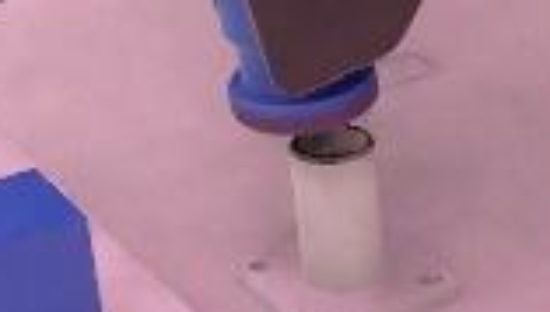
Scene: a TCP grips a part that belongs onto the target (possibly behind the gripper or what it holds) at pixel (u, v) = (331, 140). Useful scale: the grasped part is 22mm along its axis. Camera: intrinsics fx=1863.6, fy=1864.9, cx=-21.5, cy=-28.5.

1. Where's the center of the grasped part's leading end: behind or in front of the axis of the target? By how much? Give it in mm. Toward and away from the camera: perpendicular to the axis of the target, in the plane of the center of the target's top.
1 mm in front

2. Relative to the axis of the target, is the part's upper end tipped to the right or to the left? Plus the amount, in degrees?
4° left

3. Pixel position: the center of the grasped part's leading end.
(305, 103)

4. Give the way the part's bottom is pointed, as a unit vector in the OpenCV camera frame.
[0.22, 0.91, 0.34]

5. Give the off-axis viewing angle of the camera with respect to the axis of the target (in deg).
64

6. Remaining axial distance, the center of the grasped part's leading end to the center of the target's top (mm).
5 mm

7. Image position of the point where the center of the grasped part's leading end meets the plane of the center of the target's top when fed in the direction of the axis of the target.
(309, 146)
